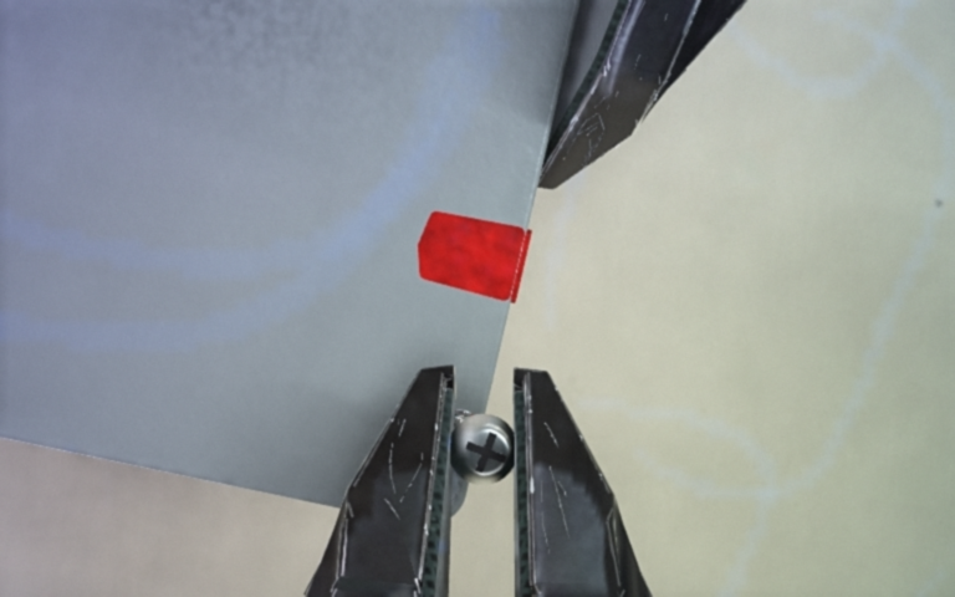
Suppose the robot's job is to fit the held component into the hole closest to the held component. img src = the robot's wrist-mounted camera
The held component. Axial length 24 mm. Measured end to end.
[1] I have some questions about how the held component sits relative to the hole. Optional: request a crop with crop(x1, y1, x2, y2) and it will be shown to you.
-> crop(330, 267, 660, 597)
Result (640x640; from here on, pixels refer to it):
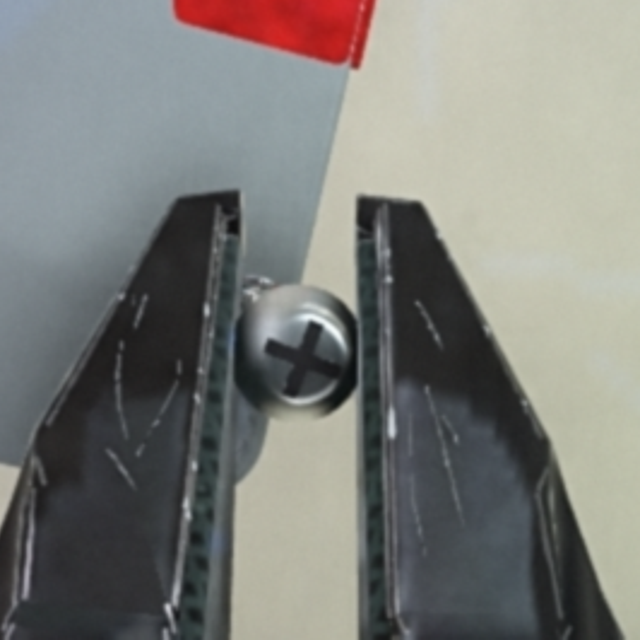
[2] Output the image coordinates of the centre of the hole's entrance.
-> (186, 420)
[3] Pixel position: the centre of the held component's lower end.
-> (249, 306)
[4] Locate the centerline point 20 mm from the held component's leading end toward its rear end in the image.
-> (292, 348)
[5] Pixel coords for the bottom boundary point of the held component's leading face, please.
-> (249, 340)
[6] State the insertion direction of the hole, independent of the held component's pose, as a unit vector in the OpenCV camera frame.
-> [-0.13, 0.00, 0.99]
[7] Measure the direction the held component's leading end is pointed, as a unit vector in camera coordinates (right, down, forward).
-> [-0.13, 0.01, 0.99]
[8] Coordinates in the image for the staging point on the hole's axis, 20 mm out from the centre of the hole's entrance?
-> (215, 484)
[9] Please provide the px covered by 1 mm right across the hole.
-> 15.5
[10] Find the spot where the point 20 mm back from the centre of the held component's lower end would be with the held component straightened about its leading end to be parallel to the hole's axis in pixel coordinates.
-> (289, 350)
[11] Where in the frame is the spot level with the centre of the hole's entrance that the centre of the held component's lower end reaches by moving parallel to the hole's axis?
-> (247, 304)
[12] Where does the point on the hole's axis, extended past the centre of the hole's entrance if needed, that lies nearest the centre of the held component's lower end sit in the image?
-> (188, 424)
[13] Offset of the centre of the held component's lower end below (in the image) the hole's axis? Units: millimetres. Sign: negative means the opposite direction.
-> -7
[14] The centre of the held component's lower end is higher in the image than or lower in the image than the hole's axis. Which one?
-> Higher
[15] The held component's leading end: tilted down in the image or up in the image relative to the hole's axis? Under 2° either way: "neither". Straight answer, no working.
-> neither
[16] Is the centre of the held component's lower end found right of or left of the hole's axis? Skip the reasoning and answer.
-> Right
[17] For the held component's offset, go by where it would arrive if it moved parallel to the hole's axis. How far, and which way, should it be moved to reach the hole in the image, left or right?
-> 4 mm left
